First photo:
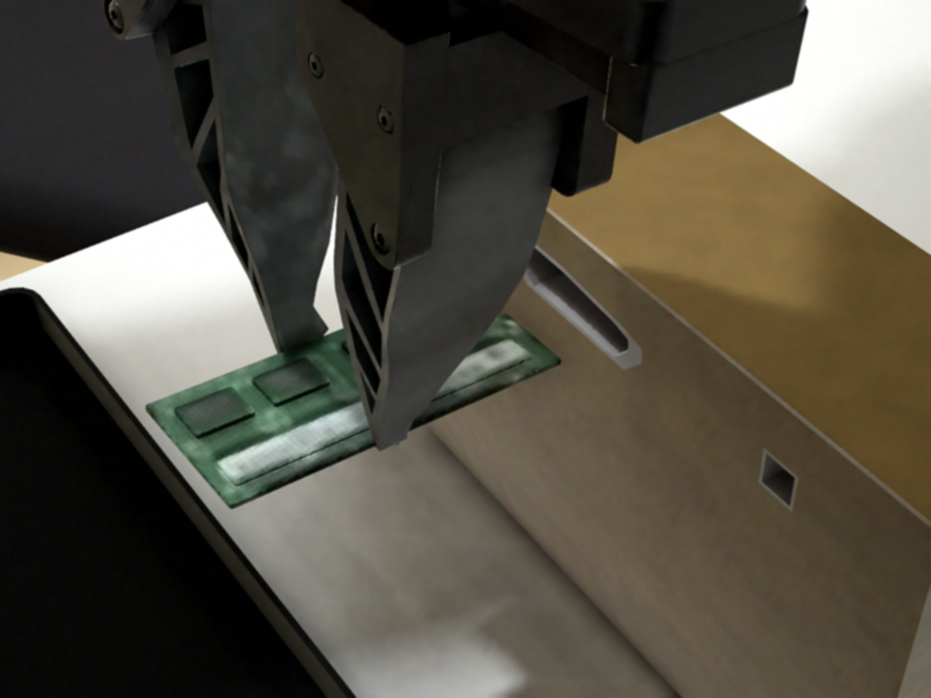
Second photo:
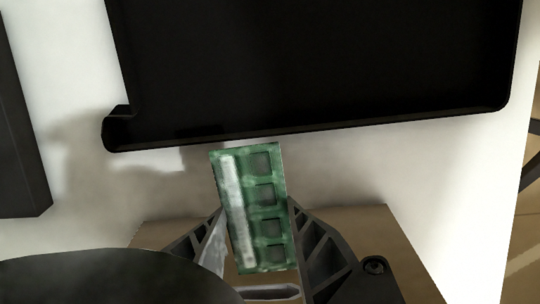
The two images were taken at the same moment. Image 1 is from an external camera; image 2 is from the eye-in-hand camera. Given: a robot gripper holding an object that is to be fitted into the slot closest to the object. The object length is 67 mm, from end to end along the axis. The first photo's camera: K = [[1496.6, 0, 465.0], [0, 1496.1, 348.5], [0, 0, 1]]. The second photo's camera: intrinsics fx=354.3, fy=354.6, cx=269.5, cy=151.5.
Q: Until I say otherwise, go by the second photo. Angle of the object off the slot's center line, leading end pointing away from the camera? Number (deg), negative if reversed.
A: 5

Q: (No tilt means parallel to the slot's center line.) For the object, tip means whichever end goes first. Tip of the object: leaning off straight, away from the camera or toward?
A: Away

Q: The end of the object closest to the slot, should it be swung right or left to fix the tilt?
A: It should be swung left.

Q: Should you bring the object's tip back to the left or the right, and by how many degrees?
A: The left, 4°

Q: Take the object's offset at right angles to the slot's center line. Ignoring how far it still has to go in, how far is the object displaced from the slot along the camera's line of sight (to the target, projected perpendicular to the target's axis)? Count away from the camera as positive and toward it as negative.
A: +1.8 mm
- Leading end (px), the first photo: (513, 320)
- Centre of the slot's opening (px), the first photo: (569, 298)
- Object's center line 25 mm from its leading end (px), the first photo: (400, 366)
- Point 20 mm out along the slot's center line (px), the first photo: (479, 339)
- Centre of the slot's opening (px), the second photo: (263, 292)
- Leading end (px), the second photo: (267, 271)
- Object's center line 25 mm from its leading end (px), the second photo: (259, 230)
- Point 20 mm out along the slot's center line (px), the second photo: (259, 258)
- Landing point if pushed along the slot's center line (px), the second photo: (269, 289)
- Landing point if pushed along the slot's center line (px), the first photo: (560, 298)
